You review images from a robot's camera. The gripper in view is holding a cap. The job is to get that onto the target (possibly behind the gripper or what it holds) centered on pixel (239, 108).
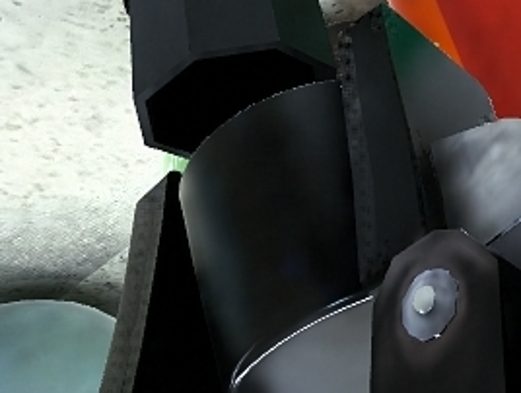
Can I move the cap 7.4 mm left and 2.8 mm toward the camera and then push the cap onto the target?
No. Swing the cap's rear end 5° left, pivoting on its leading end. Then make that move, and push it straight on.
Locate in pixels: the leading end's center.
x=305, y=162
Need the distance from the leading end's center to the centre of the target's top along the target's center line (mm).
8.7 mm
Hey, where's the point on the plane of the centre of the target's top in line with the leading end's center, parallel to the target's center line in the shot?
x=293, y=107
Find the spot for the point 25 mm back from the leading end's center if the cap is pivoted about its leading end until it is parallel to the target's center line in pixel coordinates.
x=348, y=361
